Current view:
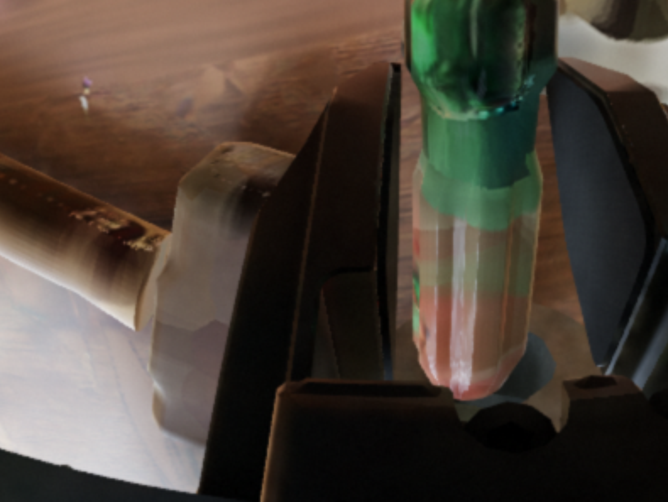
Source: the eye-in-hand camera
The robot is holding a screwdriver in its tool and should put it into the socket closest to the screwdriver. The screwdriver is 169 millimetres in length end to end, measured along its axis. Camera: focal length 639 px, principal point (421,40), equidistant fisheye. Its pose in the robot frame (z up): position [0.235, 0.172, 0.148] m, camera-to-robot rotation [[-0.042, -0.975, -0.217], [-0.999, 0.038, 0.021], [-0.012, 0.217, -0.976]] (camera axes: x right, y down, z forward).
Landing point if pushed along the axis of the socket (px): (467,379)
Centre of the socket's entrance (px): (491,364)
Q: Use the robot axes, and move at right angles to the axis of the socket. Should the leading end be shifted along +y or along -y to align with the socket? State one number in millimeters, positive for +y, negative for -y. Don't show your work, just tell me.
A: -5.3
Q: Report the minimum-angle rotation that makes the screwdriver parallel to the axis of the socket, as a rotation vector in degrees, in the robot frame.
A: [0, 1, 3]
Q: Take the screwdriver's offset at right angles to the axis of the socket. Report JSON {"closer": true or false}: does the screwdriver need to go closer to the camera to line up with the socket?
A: {"closer": false}
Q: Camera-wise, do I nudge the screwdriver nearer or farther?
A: farther
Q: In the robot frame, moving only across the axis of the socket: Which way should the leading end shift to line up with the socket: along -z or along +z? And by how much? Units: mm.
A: 4.5 mm -z
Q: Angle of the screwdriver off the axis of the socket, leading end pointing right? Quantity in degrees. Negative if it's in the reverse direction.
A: -3
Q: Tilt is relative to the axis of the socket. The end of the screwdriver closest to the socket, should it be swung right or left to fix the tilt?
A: It should be swung right.
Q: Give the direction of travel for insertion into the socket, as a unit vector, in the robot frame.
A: [-1.00, 0.00, 0.00]
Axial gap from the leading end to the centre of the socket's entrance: 0.6 mm
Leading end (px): (467,377)
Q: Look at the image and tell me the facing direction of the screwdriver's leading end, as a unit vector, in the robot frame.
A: [-1.00, 0.05, -0.01]
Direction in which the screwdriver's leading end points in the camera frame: [-0.01, 0.97, 0.23]
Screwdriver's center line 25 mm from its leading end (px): (473,282)
